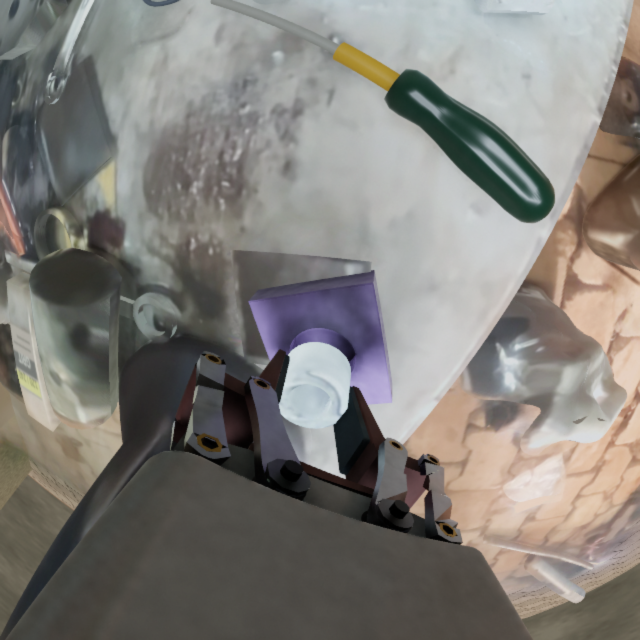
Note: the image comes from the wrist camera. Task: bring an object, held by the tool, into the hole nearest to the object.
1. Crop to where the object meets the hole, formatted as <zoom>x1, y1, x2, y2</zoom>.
<zoom>270, 280, 410, 420</zoom>
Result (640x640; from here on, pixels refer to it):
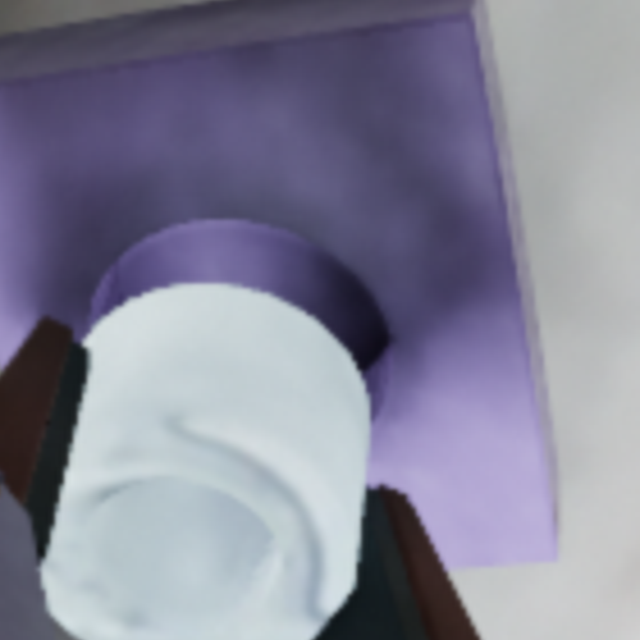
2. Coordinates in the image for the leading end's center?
(217, 414)
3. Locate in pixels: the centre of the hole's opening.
(238, 353)
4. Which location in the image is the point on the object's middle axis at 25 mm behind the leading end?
(185, 544)
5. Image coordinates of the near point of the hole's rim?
(277, 227)
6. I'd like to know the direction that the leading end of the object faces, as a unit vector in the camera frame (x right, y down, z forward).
[0.14, -0.45, 0.88]
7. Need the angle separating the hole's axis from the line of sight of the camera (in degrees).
37 degrees
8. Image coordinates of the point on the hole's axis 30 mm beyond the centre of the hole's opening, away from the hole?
(192, 502)
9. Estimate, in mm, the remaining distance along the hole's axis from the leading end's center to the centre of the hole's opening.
13 mm
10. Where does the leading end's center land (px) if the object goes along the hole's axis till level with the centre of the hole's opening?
(235, 356)
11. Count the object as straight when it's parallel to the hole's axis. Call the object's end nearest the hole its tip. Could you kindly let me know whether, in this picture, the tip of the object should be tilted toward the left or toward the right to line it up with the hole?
The tip should be tilted toward the right.
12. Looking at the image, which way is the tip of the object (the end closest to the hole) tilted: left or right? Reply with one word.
left
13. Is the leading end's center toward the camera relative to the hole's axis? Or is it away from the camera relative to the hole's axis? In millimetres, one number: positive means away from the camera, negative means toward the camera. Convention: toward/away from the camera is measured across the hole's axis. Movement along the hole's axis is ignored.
1
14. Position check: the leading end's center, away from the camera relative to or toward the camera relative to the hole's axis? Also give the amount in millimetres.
Away, 1 mm
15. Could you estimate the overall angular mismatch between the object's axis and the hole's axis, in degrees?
3 degrees
